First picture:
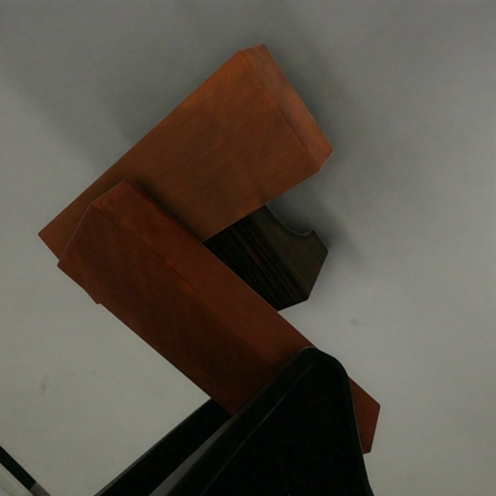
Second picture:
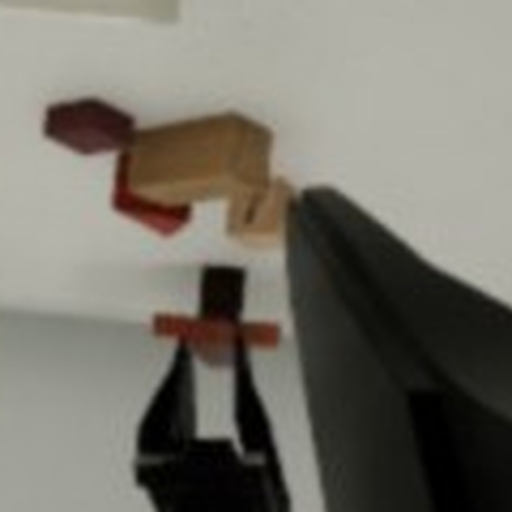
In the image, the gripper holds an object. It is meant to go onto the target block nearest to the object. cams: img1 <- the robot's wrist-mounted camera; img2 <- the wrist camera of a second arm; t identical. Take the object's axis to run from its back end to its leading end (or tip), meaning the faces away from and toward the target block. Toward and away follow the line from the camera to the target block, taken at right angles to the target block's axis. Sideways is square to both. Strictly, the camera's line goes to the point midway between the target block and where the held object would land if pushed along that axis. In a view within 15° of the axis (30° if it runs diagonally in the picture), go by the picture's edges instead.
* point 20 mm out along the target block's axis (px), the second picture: x=217, y=342
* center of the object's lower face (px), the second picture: x=217, y=334

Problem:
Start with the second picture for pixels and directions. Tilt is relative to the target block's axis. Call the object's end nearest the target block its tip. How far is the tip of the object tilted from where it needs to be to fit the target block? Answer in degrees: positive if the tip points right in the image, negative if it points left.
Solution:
-5.2°

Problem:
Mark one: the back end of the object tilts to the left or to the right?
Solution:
right
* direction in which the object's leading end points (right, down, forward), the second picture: [0.01, -0.95, 0.32]
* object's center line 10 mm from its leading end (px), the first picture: x=214, y=343
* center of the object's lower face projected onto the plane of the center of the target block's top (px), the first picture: x=250, y=286
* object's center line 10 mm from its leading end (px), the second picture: x=218, y=349
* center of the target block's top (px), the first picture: x=239, y=274
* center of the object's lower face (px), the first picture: x=230, y=317
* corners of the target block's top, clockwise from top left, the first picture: x=173, y=248, x=242, y=207, x=309, y=301, x=236, y=329
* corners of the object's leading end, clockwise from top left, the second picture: x=183, y=321, x=227, y=319, x=249, y=346, x=209, y=348

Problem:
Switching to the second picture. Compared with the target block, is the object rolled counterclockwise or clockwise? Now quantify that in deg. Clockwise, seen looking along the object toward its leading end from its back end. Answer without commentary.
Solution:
counterclockwise, 13.1°
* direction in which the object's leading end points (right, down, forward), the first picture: [0.40, -0.55, 0.73]
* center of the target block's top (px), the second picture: x=220, y=313

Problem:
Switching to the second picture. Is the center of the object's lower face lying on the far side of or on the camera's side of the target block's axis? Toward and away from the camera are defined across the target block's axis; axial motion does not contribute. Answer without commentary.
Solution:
camera's side

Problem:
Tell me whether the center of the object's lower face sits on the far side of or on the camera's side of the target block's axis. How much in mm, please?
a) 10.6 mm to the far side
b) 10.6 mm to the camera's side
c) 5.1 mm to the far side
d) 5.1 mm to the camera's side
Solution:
d
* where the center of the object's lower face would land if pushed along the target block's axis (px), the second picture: x=219, y=312

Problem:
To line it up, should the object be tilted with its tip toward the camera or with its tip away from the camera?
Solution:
Tilt it 2.3° with its tip toward the camera.

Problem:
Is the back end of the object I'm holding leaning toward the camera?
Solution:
Yes.

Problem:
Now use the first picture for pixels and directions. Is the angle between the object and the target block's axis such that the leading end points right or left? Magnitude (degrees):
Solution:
0.0°

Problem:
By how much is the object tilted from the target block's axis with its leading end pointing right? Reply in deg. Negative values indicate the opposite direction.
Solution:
0.0

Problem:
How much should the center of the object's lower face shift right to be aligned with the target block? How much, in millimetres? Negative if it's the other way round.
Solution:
-4.9

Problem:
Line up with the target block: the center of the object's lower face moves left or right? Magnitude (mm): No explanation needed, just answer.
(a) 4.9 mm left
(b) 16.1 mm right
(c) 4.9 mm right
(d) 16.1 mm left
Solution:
a
